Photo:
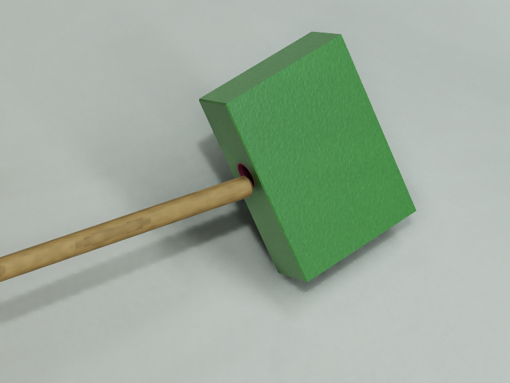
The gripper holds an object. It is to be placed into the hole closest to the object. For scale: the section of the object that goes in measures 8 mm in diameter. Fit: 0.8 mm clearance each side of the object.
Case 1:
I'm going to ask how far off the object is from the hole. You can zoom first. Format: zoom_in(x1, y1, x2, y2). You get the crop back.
zoom_in(180, 140, 280, 240)
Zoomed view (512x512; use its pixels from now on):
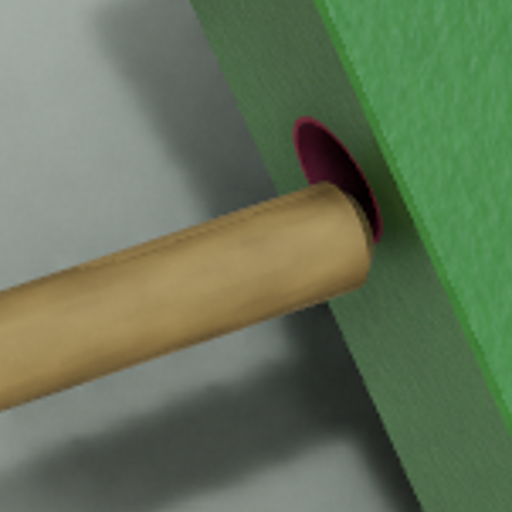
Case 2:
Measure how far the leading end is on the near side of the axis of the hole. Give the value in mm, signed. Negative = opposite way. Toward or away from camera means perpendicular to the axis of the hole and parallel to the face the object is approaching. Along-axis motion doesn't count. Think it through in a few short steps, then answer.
Leading end at [353, 231], hole at [337, 181]
Gap along the axis ≈ 1.5 mm
Pushed straight in, it lands at [370, 220]
Its miss has a component of 7.5 px to the near side
Scale that way ≈ 4.98 px/mm
Offset = 7.5 / 4.98 = 1.5 mm
Final answer: 1.5
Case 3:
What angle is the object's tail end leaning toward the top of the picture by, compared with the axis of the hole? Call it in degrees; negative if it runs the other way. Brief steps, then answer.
Leading end at [353, 231]
20 mm back along its center line: [108, 314]
If it were straight, that would be at [127, 373]
The difference has a component of 59.7 px toward the top of the picture
At about 14.35 px/mm, that's 59.7 / 14.35 = 4.2 mm
Its tail end leans asin(4.2 / 20) = 12° that way, so its leading end points toward the bottom of the picture
Final answer: 12
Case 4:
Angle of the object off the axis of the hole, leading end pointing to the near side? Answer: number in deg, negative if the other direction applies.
-5
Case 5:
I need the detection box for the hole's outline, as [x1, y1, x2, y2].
[296, 122, 378, 239]
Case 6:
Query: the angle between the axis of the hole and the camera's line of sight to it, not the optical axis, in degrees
69 degrees
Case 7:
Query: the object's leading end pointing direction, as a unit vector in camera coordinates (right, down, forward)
[0.86, -0.29, 0.43]
